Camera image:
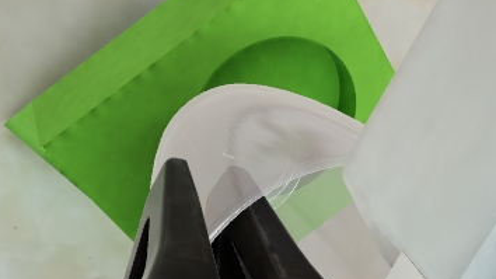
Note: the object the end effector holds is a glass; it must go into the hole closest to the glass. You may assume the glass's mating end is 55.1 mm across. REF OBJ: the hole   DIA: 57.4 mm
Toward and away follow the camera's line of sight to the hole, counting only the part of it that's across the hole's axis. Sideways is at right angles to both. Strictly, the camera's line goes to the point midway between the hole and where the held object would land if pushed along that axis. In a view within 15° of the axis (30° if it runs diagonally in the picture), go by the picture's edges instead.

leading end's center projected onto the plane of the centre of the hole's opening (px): (226, 147)

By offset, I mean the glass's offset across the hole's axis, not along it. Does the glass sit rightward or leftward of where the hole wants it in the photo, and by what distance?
Leftward, 18 mm
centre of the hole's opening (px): (275, 121)
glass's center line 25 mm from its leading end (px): (255, 191)

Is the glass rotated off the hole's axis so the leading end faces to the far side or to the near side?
far side

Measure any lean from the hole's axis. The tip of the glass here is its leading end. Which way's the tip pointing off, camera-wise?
Away from the camera.
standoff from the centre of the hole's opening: 0.005 m
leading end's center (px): (231, 154)
